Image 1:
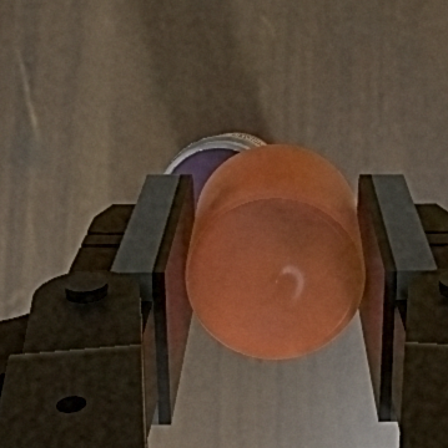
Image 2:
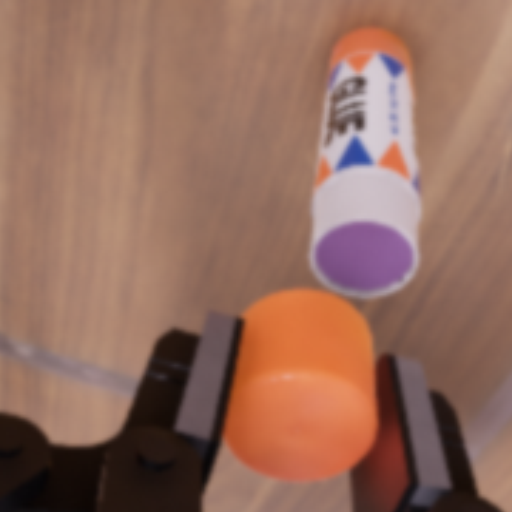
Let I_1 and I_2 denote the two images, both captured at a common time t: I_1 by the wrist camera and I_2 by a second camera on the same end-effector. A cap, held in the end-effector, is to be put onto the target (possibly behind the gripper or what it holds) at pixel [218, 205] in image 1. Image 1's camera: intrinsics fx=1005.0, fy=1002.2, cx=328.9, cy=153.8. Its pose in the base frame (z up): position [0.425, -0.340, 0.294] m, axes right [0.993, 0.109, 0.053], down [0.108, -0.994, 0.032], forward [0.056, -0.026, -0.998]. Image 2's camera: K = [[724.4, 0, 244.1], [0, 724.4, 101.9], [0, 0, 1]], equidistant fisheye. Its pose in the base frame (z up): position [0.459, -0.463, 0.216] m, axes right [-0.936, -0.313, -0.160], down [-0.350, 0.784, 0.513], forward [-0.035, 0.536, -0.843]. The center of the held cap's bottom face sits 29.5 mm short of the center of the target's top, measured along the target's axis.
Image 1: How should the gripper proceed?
Swing the cap's back end 15° up in the image, pivoting on its leading end. Shift the cap 11.6 mm left. Then guide it straight on.
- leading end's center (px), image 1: [277, 221]
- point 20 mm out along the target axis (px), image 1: [211, 214]
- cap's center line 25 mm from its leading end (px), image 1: [275, 282]
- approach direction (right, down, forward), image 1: [-0.05, -0.03, 1.00]
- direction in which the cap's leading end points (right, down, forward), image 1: [-0.04, -0.29, 0.96]
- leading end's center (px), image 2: [302, 347]
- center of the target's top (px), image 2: [364, 260]
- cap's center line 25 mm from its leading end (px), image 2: [298, 433]
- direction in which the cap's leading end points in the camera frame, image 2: [0.09, -0.29, 0.95]
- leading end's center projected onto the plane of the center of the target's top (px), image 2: [315, 246]
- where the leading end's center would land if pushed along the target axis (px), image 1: [276, 206]
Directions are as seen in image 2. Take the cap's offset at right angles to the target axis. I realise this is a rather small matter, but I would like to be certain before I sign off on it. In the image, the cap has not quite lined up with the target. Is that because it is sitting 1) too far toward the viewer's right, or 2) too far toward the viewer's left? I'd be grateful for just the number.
2
